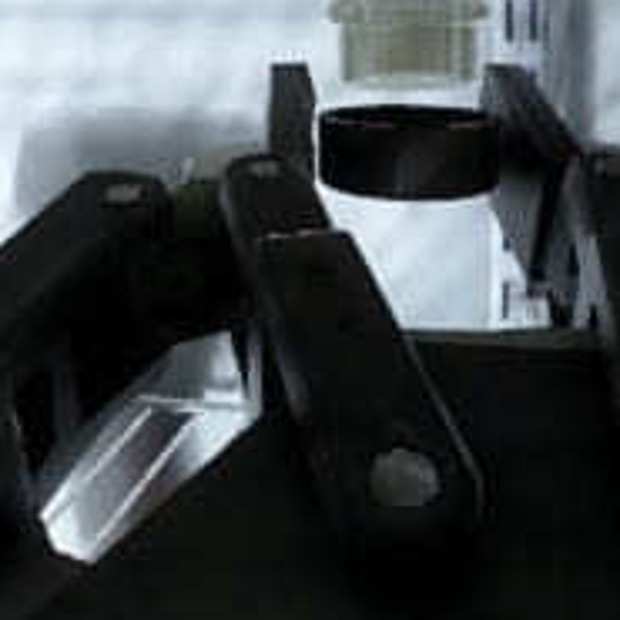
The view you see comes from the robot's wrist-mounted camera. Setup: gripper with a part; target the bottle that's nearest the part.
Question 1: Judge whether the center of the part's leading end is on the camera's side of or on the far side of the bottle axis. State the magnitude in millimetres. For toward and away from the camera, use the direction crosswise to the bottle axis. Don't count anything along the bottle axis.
Unclear from this view: probably between 13 mm to the camera's side and 12 mm to the far side. I'd look again from closer, or from another side.
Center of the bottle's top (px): (407, 84)
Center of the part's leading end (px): (408, 114)
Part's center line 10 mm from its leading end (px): (407, 174)
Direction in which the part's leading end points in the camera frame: [0.00, -0.99, -0.12]
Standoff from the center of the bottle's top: 4 mm
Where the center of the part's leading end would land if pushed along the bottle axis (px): (408, 89)
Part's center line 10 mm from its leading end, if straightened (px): (408, 174)
